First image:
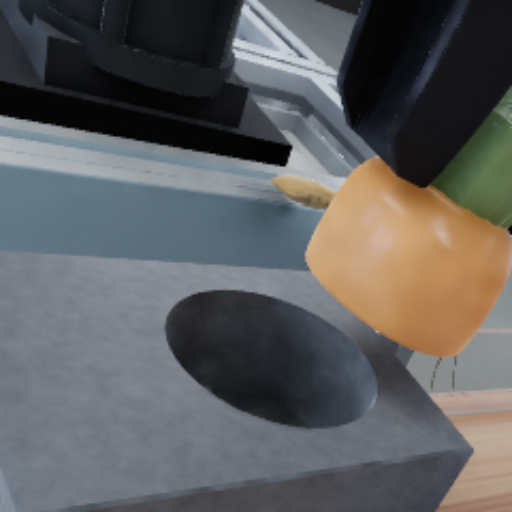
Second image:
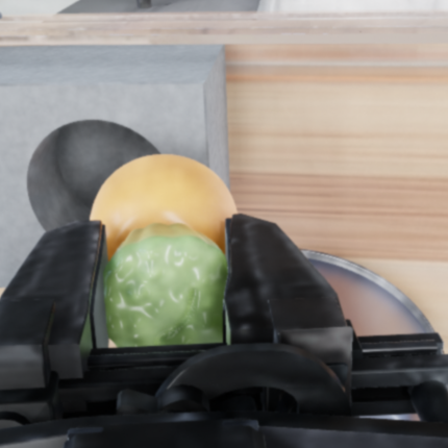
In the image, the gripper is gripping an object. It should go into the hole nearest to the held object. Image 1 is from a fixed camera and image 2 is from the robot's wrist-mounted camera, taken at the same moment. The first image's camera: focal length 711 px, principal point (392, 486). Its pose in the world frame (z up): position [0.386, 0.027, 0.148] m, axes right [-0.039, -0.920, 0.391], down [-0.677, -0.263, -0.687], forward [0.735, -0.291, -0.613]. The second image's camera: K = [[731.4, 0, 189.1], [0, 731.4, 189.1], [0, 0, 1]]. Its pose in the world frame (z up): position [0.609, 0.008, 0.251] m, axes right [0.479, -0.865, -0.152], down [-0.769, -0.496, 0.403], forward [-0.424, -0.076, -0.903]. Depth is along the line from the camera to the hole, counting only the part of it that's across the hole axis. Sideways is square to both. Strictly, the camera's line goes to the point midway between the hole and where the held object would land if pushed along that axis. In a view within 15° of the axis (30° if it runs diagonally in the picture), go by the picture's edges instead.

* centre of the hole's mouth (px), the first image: (276, 353)
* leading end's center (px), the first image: (384, 302)
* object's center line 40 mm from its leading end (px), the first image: (500, 118)
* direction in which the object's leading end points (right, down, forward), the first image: [-0.53, 0.70, 0.48]
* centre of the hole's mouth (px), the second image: (100, 193)
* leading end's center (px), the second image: (164, 219)
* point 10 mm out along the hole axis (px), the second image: (90, 209)
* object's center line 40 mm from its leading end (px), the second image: (165, 302)
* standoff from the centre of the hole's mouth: 13.5 mm
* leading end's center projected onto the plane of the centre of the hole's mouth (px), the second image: (173, 198)
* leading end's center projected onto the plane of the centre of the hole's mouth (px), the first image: (360, 355)
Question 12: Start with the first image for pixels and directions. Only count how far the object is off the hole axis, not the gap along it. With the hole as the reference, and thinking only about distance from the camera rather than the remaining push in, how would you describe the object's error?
Further from the camera than the target
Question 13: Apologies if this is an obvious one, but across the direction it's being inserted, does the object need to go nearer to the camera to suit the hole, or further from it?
nearer
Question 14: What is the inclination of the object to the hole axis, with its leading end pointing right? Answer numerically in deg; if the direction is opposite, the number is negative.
-8
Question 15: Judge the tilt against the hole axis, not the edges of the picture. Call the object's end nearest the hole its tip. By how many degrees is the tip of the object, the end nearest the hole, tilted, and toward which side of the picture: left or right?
8° to the left
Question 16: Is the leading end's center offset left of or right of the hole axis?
right
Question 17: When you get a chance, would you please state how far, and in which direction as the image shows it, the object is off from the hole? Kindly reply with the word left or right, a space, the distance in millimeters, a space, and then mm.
right 16.1 mm
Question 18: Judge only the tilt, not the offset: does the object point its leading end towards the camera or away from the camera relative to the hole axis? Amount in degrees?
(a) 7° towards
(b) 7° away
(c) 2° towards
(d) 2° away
a
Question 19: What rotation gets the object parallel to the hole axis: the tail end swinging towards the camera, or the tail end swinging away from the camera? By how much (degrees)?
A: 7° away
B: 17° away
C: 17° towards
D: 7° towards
D
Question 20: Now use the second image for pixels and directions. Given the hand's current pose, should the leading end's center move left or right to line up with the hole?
left
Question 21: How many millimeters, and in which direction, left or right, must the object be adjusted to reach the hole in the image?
18.5 mm, left
